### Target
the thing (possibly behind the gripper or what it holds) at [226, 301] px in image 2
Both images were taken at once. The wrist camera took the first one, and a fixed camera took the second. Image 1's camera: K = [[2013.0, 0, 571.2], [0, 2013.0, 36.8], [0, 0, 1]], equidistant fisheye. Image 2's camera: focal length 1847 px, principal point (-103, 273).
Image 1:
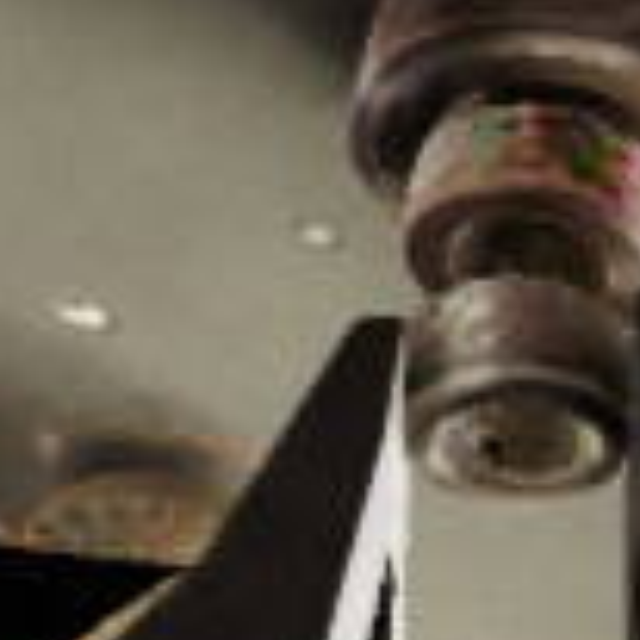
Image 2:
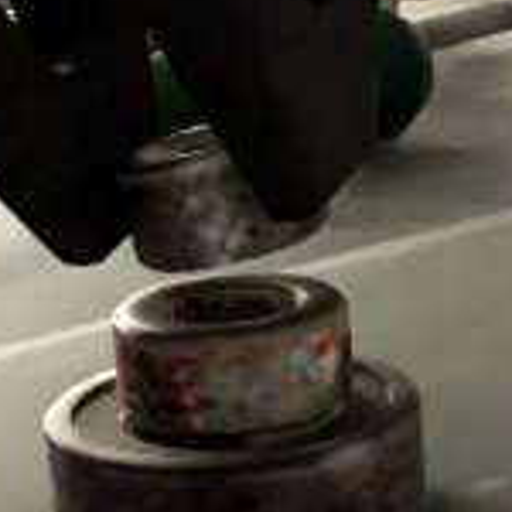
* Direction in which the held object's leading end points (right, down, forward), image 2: [0.28, 0.95, 0.17]
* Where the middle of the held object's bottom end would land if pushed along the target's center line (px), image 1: (528, 290)
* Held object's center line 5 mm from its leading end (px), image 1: (516, 401)

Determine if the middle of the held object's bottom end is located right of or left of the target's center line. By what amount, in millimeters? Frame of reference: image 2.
1.0 mm right

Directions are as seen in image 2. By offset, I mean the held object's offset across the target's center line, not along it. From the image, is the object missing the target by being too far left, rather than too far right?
No
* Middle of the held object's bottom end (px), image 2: (234, 244)
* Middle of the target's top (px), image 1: (530, 275)

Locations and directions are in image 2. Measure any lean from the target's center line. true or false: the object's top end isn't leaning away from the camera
false

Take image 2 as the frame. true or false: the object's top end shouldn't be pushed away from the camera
true
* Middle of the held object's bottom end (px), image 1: (518, 340)
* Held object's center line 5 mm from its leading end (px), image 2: (219, 185)

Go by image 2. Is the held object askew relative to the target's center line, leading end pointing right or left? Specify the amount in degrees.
9° right
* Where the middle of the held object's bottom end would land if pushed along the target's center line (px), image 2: (239, 294)
